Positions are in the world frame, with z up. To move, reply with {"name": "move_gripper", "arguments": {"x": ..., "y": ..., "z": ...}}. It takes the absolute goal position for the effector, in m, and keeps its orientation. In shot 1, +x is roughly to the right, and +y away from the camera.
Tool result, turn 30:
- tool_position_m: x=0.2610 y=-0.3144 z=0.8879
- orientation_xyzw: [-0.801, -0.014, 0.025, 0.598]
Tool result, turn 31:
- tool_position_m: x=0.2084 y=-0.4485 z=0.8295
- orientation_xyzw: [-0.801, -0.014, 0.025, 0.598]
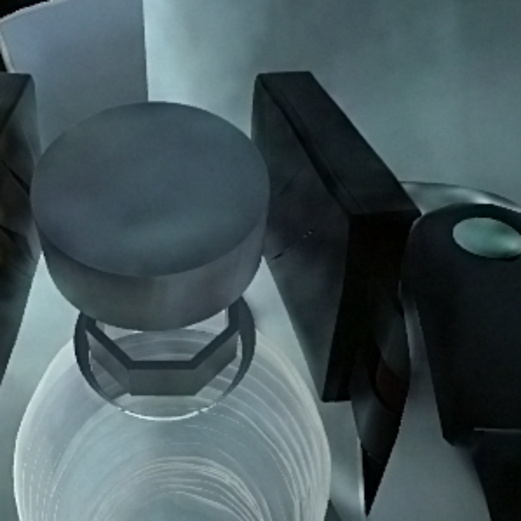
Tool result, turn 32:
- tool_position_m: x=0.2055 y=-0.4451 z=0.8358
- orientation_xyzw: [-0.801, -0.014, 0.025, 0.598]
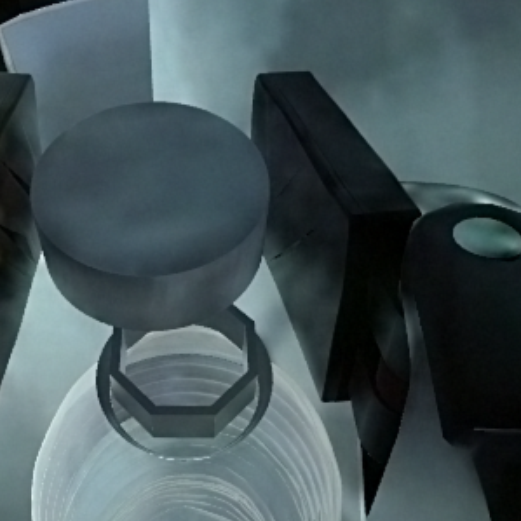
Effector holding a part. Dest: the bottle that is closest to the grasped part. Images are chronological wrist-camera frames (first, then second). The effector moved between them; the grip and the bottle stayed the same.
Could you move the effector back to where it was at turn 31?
{"name": "move_gripper", "arguments": {"x": 0.2084, "y": -0.4485, "z": 0.8295}}
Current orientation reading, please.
[-0.801, -0.014, 0.025, 0.598]
